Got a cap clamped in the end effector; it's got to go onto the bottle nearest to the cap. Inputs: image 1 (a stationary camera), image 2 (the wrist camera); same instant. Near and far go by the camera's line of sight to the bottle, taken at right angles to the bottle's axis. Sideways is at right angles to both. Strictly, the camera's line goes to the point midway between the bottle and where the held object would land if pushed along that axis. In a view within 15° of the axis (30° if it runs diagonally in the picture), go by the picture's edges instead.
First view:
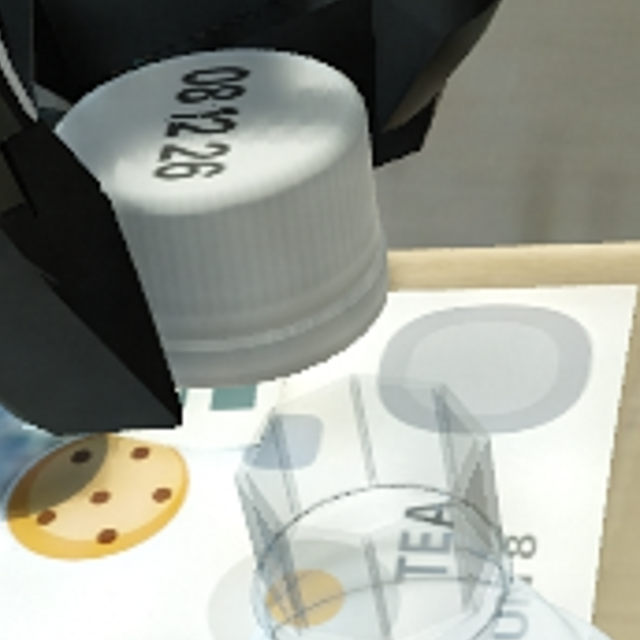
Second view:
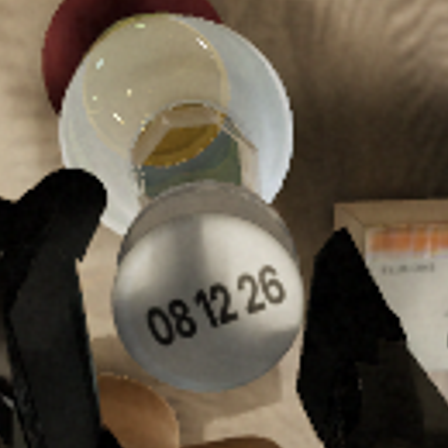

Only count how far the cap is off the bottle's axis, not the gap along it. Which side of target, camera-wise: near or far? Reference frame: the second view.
Far.
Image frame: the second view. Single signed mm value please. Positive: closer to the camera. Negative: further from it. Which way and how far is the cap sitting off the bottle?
-10.8
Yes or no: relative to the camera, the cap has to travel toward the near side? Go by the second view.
Yes
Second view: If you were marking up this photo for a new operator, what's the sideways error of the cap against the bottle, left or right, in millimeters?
Left, 4.7 mm
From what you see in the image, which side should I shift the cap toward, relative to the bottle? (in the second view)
The right
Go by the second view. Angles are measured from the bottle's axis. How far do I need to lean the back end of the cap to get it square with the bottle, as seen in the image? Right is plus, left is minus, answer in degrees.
6°
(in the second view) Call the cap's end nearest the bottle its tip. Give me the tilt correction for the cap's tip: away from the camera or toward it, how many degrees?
Toward the camera, 3°
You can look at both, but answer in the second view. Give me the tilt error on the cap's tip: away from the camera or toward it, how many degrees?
Away from the camera, 3°
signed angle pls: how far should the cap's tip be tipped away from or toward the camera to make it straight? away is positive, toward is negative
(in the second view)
-3°
